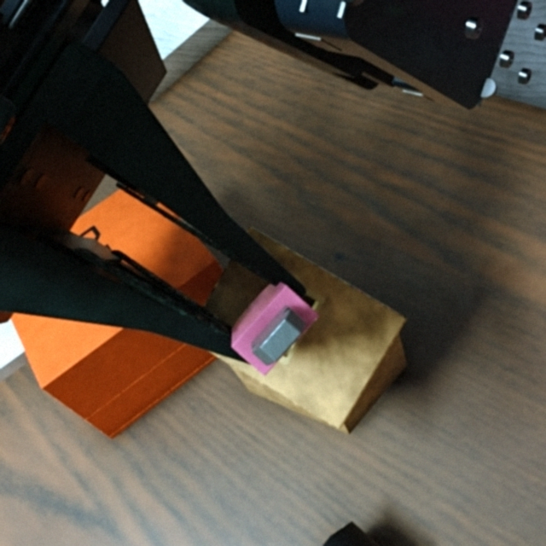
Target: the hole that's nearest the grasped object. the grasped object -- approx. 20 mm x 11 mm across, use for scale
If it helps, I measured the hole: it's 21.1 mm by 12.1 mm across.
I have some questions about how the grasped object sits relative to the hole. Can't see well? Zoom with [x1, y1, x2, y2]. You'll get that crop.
[190, 200, 360, 370]
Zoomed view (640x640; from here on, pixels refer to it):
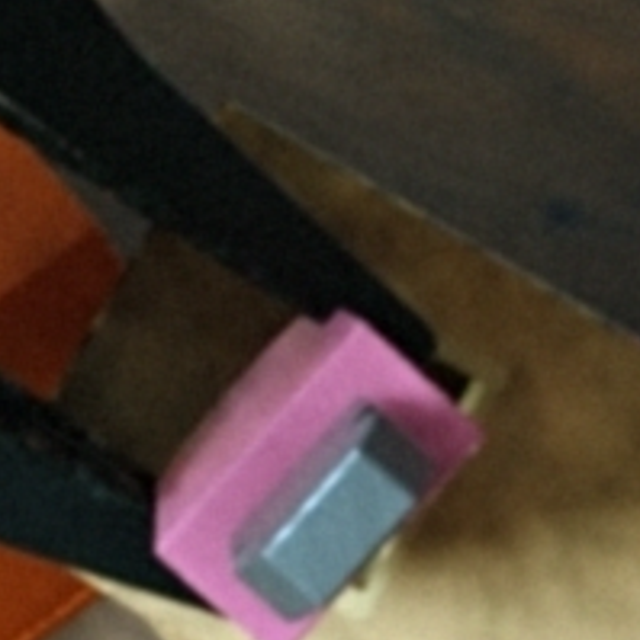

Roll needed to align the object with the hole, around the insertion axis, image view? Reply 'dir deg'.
ccw 12
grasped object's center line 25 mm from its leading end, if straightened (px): (263, 458)
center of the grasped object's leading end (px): (286, 425)
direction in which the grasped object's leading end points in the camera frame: [-0.06, -0.03, 1.00]
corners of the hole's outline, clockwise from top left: (366, 315), (486, 386), (362, 594), (243, 523)

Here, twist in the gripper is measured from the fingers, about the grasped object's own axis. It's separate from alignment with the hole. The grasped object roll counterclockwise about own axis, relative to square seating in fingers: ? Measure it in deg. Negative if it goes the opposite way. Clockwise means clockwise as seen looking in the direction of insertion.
-10

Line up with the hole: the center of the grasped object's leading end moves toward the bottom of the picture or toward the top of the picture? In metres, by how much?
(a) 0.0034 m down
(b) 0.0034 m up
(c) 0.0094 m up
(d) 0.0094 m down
a

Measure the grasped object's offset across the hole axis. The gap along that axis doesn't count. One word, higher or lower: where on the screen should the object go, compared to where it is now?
lower
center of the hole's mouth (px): (364, 455)

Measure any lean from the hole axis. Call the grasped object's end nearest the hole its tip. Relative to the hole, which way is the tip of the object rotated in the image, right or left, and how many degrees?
Left, 7 degrees

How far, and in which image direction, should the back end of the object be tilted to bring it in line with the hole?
7° to the left
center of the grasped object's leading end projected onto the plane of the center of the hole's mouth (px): (293, 415)

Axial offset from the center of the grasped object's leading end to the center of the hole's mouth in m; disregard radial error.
Can't tell exactly when looking along the axis: roughly 0.0000 to 0.0160 m. A look from the side would help.
